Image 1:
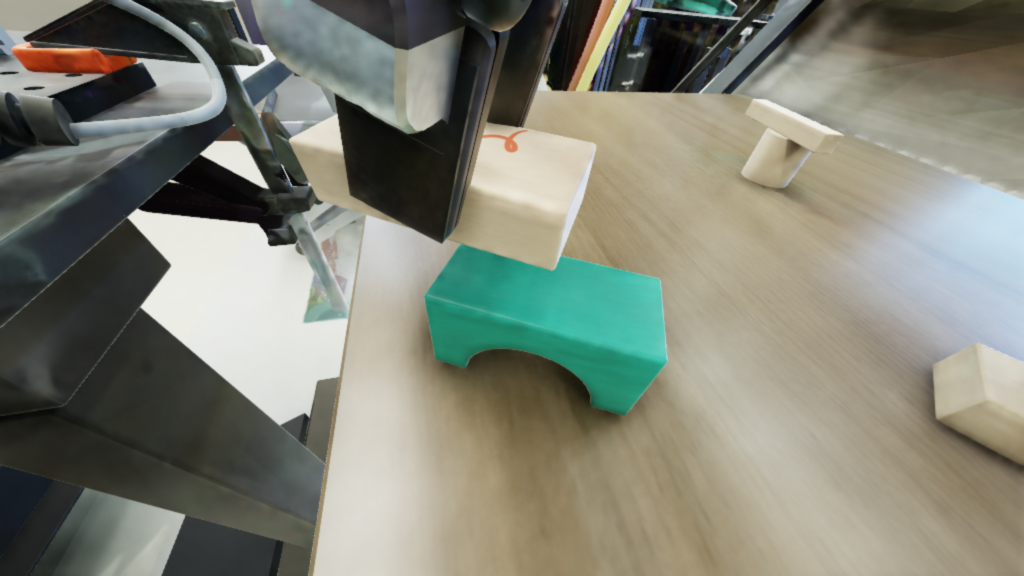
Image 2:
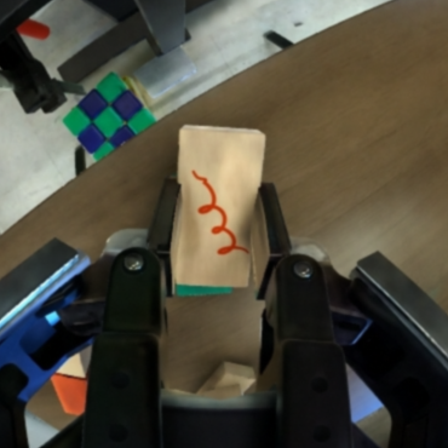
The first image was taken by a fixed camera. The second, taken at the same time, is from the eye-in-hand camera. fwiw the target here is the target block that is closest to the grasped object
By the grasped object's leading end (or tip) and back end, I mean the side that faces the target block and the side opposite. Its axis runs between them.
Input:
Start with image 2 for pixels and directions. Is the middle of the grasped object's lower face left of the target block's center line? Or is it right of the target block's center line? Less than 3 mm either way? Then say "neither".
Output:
right
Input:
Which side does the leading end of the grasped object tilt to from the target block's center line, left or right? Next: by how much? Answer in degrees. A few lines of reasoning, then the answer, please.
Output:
Leading end at [215, 202]
10 mm back along its center line: [216, 212]
If it were straight, that would be at [218, 212]
The difference has a component of 2.5 px left
At about 2.73 px/mm, that's 2.5 / 2.73 = 0.9 mm
Its back end leans asin(0.9 / 10) = 5° that way, so its leading end points right
So: right, 5 degrees
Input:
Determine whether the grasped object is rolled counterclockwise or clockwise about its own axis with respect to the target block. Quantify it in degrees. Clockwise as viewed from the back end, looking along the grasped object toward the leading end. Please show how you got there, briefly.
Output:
Across its leading end, its midline runs from [180, 200] to [251, 204]
Matched to the target block, that would run from [180, 203] to [251, 202]
So it's rolled about 4° clockwise
So: clockwise, 4 degrees
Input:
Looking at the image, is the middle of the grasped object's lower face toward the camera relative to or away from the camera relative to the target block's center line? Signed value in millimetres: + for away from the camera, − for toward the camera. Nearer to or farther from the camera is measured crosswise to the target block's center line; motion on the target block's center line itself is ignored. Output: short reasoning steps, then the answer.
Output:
Image 2: leading end at [215, 202], target block at [203, 246]
Image 1: leading end at [455, 200], target block at [550, 286]
Let g be the gap along the axis, d the offset away from image 2's camera, and s the offset to the right in image 2
s ≈ 9.5 mm
In image 2 it looks -16.5 mm out along the axis: 0.48 g + 0.88 d - 0.06 s = -16.5
In image 1 it looks 16.0 mm out along the axis: 0.73 g + 0.09 d + 0.68 s = 16.0
Solving: g = 16.4 mm, d = -27.0 mm
So: -27.0
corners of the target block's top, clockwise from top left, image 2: [167, 188], [234, 186], [232, 293], [176, 296]
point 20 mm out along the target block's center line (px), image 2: [206, 268]
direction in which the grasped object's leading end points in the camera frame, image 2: [-0.02, -0.27, 0.96]
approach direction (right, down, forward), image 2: [-0.12, -0.27, 0.96]
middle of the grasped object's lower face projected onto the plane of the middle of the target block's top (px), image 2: [211, 190]
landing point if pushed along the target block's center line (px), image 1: [458, 252]
